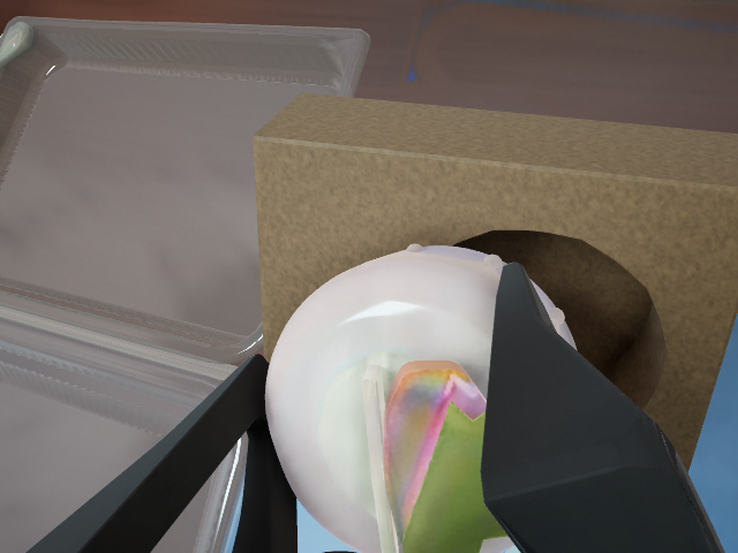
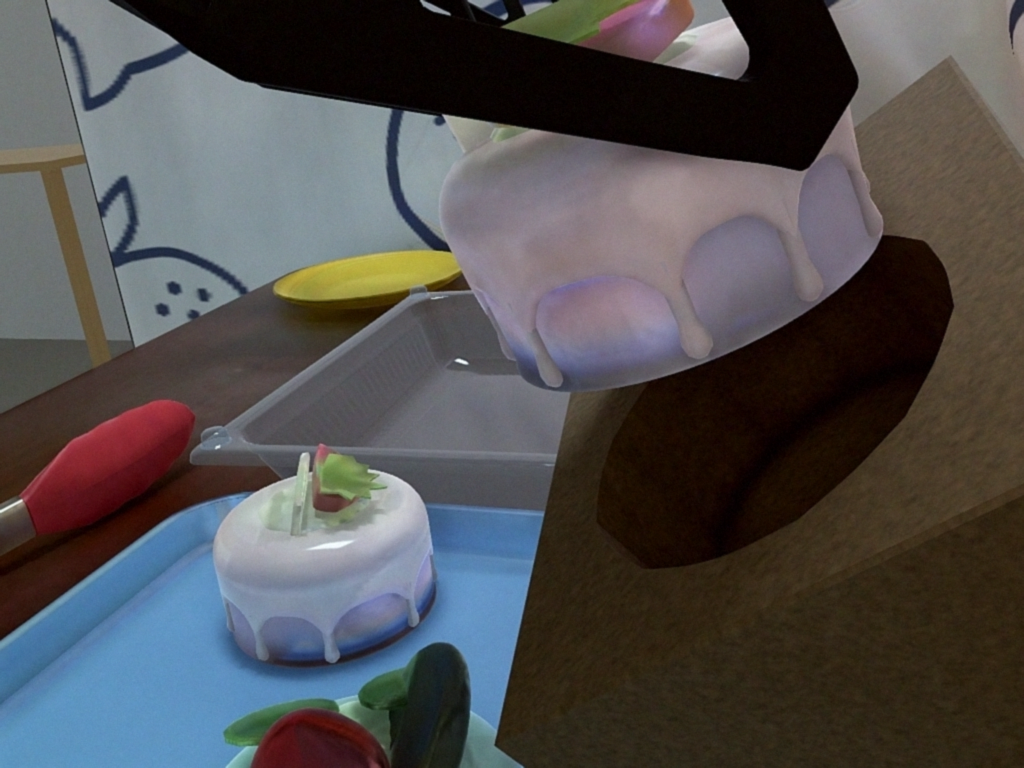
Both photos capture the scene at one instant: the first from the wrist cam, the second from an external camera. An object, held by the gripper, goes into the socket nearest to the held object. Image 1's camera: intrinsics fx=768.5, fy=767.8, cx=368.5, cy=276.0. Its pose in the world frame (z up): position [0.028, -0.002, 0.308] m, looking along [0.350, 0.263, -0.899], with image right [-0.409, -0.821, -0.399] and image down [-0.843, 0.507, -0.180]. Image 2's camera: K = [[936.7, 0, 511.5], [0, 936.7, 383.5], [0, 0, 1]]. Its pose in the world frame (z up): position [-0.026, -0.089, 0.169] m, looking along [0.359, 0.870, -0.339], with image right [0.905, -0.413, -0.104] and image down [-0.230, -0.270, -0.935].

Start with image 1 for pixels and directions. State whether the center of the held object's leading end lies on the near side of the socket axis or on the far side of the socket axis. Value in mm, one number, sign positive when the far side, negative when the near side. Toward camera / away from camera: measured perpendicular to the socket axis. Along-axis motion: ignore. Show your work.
Image 1: leading end at [442, 379], socket at [522, 351]
Image 2: leading end at [687, 287], socket at [752, 391]
Let g be the gap along the axis, d the offset away from image 1's camera, and s the offset to the right in image 1
s ≈ -18.0 mm
In image 1 it looks 9.2 mm out along the axis: 0.56 g + 0.83 d + 0.07 s = 9.2
In image 2 it looks 20.7 mm out along the axis: 0.88 g + 0.2 d - 0.43 s = 20.7
Solving: g = 14.0 mm, d = 3.1 mm
=> 3.1
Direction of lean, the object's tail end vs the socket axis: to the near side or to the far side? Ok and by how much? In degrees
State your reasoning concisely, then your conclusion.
Leading end at [442, 379]
50 mm back along its center line: [379, 455]
If it were straight, that would be at [403, 533]
The difference has a component of 59.6 px to the near side
At about 3.87 px/mm, that's 59.6 / 3.87 = 15.4 mm
Its tail end leans asin(15.4 / 50) = 18° that way, so its leading end points to the far side
=> near side, 18 deg
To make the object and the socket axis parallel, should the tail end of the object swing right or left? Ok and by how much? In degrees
right, 8 deg
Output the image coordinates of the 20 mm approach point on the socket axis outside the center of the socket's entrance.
[516, 399]
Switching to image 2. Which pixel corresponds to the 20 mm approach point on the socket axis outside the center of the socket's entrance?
[671, 310]
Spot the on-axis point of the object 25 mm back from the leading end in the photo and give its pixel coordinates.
[632, 156]
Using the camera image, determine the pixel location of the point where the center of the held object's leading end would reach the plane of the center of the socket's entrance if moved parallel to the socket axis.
[739, 339]
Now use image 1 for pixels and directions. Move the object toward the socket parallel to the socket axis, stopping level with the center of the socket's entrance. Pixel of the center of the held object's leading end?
[450, 347]
